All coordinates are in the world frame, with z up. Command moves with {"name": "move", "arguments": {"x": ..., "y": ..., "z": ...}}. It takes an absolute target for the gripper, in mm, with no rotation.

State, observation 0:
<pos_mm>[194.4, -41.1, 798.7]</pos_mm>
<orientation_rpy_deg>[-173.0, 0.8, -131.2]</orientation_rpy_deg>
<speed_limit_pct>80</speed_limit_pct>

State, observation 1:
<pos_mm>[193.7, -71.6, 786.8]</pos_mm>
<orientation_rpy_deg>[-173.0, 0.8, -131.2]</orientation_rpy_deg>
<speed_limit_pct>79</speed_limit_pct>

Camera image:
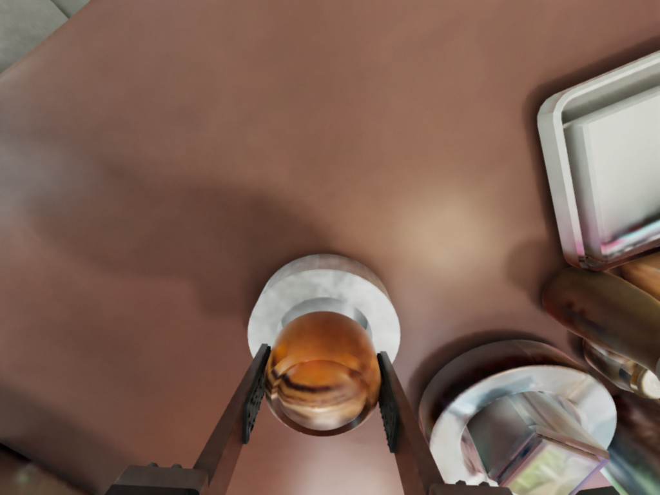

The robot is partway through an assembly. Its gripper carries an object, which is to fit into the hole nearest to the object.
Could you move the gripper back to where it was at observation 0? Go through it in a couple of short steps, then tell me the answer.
Now at [193.7, -71.6, 786.8]
Move by [0.7, 30.5, 11.9]
x: 193.7 + 0.7 = 194.4
y: -71.6 + 30.5 = -41.1
z: 786.8 + 11.9 = 798.7
Final answer: {"name": "move", "arguments": {"x": 194.4, "y": -41.1, "z": 798.7}}
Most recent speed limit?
79%
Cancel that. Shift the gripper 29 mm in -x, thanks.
{"name": "move", "arguments": {"x": 164.7, "y": -71.6, "z": 786.8}}
